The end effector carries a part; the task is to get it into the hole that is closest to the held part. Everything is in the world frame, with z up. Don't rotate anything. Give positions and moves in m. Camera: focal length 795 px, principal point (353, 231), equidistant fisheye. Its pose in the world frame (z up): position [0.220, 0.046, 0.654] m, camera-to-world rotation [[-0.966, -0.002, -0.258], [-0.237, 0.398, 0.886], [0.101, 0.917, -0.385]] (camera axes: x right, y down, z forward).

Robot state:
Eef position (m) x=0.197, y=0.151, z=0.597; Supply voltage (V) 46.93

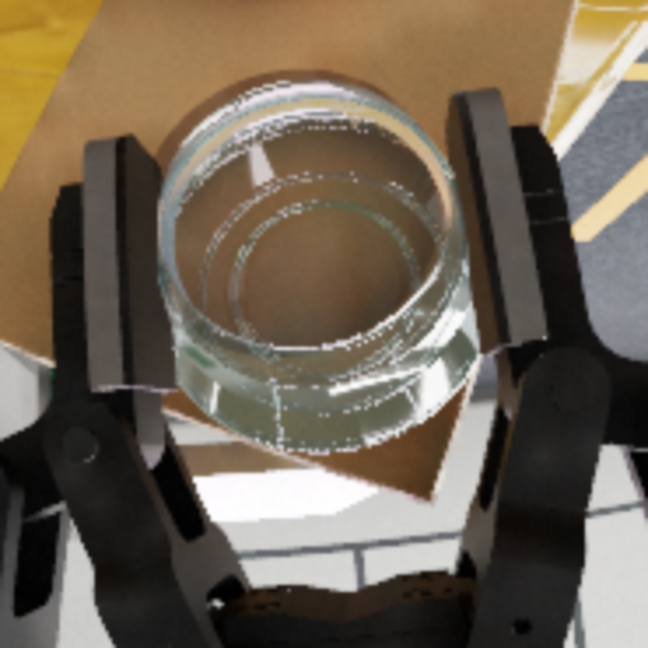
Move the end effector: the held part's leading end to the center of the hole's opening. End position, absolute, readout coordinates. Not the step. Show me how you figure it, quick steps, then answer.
Now at x=0.197, y=0.151, z=0.597
Move by x=0.005, y=0.006, z=-0.021
x: 0.197 + 0.005 = 0.202
y: 0.151 + 0.006 = 0.157
z: 0.597 - 0.021 = 0.576
=> x=0.202, y=0.157, z=0.576
